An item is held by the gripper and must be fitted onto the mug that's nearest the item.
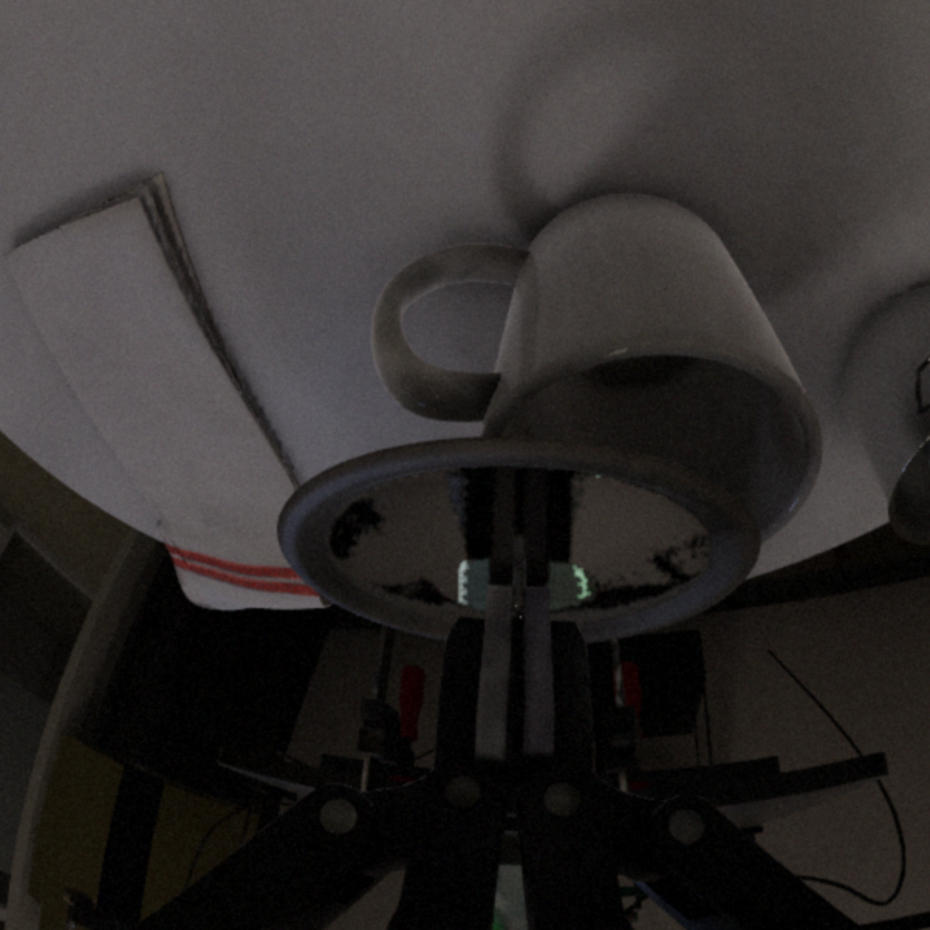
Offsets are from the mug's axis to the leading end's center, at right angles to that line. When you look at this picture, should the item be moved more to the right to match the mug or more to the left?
right
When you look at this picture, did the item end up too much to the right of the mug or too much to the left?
left
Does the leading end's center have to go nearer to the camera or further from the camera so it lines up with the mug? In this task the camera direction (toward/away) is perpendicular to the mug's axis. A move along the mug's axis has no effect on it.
Nearer
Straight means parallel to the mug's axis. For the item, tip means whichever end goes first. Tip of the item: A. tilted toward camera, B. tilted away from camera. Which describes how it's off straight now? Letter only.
A
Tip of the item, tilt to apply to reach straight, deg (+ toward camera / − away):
-9°
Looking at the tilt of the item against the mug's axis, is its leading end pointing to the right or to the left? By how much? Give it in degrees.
Left, 2°
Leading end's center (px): [518, 571]
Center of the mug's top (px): [653, 491]
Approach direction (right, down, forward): [0.03, -0.72, 0.69]
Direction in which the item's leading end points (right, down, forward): [-0.02, -0.82, 0.57]
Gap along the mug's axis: 20.6 mm
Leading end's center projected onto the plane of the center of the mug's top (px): [525, 497]
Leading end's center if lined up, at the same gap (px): [661, 566]
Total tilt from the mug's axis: 10°
